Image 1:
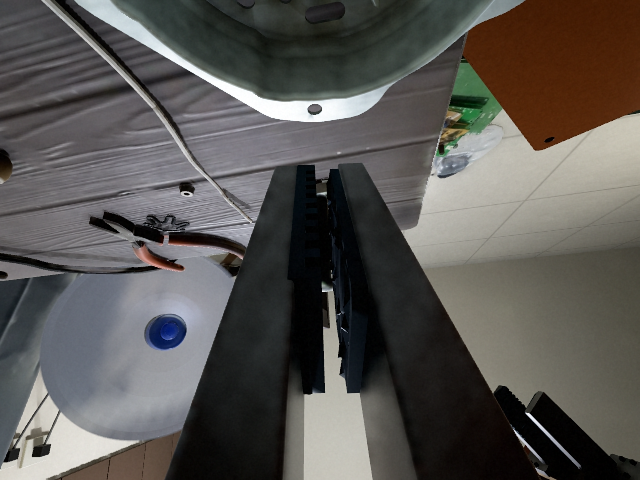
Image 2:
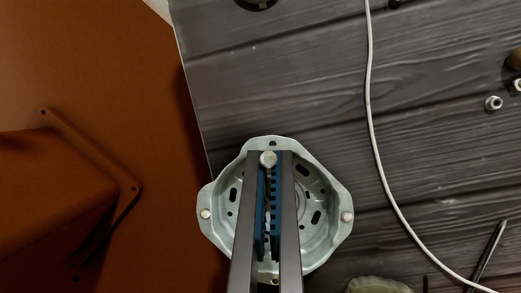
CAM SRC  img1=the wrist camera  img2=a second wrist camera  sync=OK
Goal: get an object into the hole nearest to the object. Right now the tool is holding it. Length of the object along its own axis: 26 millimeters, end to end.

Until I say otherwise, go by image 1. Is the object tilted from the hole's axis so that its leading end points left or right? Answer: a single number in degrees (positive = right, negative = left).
+1
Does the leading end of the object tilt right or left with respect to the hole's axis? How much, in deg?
Right, 1°
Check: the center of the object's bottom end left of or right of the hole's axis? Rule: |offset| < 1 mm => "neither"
neither
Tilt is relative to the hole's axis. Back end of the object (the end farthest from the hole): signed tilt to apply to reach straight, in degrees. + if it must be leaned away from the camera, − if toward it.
-5°
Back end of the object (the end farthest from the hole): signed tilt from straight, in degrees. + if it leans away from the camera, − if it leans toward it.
5°
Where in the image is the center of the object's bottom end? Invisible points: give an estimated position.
(319, 195)
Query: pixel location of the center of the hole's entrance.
(314, 109)
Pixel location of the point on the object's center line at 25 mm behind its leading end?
(323, 286)
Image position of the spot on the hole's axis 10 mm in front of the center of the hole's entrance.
(316, 136)
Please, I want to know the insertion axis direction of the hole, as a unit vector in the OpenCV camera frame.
[-0.06, -0.94, 0.34]
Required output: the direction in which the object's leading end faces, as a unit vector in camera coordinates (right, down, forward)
[-0.04, -0.97, 0.25]
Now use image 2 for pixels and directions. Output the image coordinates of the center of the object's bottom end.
(270, 153)
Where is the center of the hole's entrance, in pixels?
(272, 144)
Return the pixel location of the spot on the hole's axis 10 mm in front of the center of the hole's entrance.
(271, 147)
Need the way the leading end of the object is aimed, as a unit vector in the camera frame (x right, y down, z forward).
[0.08, -0.07, 0.99]
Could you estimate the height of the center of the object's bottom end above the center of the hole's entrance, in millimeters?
29.9 mm
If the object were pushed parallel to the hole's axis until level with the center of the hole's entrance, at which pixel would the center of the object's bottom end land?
(273, 144)
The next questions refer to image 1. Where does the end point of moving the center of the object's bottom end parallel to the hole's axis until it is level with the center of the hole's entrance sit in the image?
(313, 109)
